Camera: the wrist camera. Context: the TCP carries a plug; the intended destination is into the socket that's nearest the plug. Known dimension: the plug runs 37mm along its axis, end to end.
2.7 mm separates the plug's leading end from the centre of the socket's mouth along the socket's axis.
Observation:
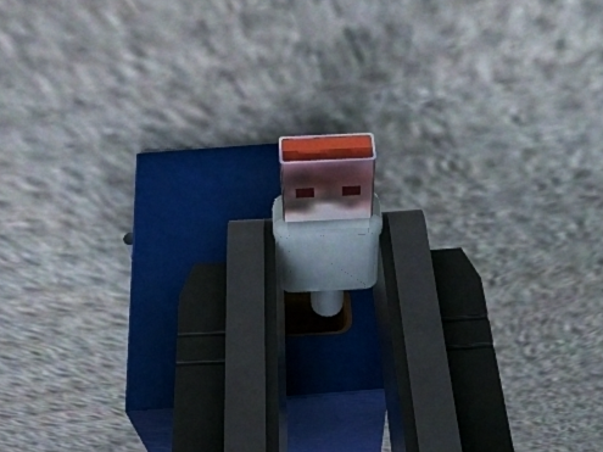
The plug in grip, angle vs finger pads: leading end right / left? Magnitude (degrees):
Left, 1°
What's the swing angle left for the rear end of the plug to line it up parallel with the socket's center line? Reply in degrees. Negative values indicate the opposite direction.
1
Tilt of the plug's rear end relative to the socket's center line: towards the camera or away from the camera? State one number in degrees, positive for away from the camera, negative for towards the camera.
5
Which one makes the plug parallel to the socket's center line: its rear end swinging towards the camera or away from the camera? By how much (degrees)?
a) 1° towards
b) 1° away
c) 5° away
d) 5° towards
d
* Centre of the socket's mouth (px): (297, 311)
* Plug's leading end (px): (327, 303)
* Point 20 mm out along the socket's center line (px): (291, 248)
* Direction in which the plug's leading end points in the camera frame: [0.02, 0.62, 0.78]
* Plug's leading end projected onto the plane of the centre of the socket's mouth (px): (327, 311)
